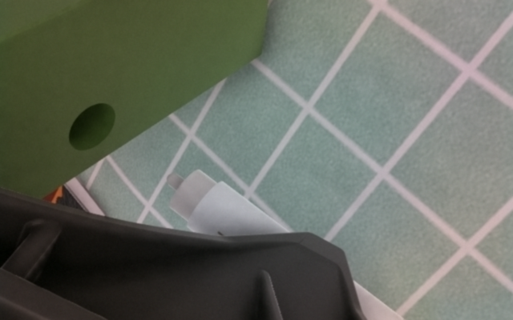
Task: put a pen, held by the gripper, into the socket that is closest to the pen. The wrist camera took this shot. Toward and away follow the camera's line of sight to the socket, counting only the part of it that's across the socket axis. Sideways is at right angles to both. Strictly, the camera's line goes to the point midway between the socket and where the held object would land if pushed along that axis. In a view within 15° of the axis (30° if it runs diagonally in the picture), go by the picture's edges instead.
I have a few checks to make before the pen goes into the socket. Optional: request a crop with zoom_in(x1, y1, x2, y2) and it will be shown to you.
zoom_in(0, 50, 270, 320)
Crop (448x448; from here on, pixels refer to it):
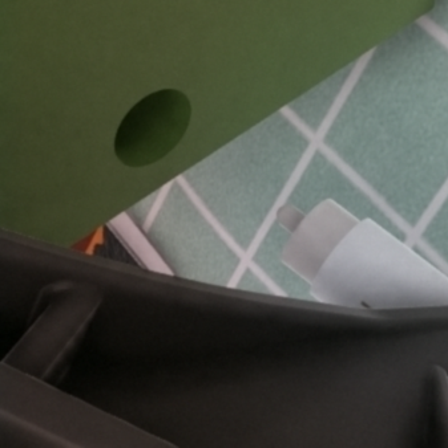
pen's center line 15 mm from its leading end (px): (348, 262)
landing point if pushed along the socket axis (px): (159, 112)
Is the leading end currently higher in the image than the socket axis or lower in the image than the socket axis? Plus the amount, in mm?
2.9 mm higher
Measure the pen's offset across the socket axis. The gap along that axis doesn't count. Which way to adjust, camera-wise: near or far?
Far.
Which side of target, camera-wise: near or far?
Near.
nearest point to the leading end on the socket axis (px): (271, 225)
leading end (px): (278, 208)
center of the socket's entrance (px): (154, 128)
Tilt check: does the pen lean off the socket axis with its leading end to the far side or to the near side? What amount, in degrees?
12 degrees to the near side
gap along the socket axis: 31.1 mm
